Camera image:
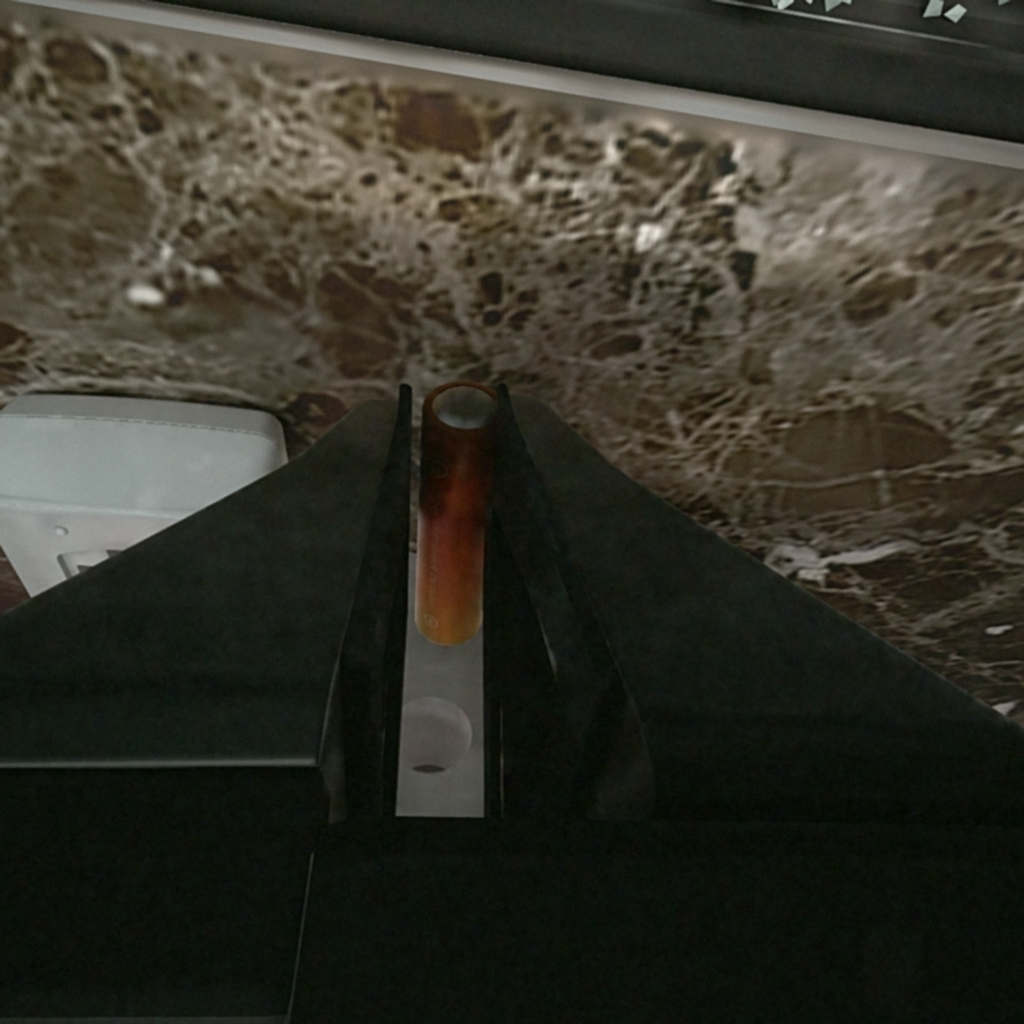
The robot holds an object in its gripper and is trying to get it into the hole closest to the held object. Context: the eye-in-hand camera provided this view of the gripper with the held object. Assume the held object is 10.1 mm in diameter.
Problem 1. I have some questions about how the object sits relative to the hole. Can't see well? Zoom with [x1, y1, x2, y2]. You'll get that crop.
[190, 380, 660, 850]
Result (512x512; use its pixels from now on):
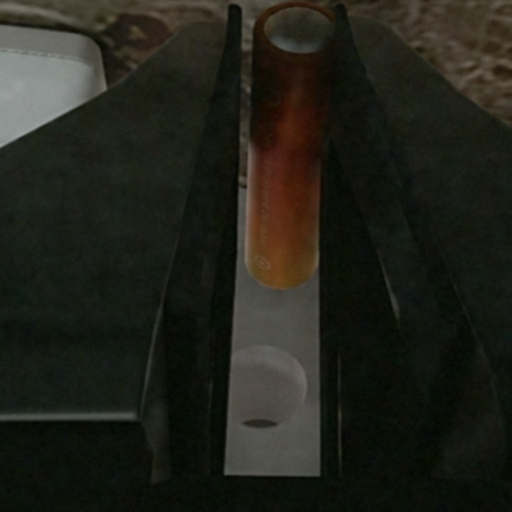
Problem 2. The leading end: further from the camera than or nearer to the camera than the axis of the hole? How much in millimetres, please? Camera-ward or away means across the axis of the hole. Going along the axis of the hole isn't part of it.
further, 2.3 mm
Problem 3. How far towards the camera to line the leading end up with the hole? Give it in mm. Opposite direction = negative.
2.3
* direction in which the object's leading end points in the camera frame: [-0.10, 0.68, 0.73]
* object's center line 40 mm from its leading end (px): [298, 53]
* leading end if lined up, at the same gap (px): [265, 278]
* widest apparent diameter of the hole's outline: 92 px
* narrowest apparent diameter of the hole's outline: 82 px
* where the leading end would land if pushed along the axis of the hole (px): [274, 372]
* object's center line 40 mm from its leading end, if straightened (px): [294, 53]
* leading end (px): [281, 265]
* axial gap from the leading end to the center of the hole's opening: 30.0 mm
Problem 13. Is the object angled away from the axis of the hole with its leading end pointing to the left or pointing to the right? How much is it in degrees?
left, 1 degree
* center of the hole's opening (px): [261, 385]
